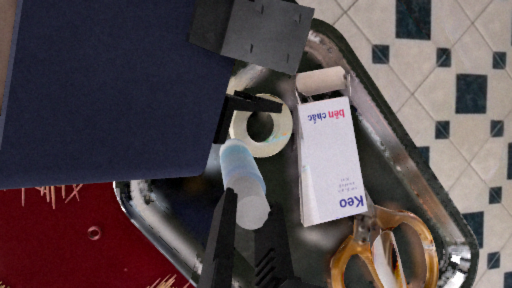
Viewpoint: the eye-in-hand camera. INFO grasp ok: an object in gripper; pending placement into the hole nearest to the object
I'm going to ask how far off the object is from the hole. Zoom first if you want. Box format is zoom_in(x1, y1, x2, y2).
zoom_in(150, 70, 320, 240)
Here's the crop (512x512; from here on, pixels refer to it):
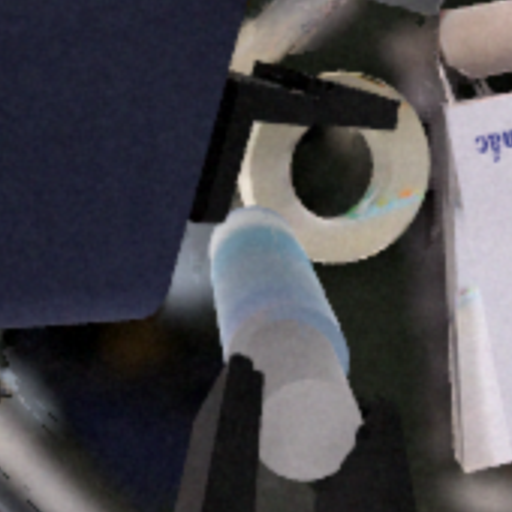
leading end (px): (253, 249)
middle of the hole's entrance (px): (341, 167)
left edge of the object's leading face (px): (208, 248)
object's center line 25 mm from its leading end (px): (264, 286)
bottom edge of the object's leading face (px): (252, 291)
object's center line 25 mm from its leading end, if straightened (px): (275, 258)
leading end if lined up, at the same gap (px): (352, 167)
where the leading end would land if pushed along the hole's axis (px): (246, 245)
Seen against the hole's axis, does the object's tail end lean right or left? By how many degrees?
5° left
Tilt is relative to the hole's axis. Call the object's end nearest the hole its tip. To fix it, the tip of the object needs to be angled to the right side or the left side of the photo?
It needs to be angled to the left side.
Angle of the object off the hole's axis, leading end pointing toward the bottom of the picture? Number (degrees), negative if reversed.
-13
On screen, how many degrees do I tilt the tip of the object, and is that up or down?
13°, down
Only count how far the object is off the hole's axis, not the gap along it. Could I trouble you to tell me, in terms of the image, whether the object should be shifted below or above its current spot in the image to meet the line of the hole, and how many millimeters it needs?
Above, 19.3 mm
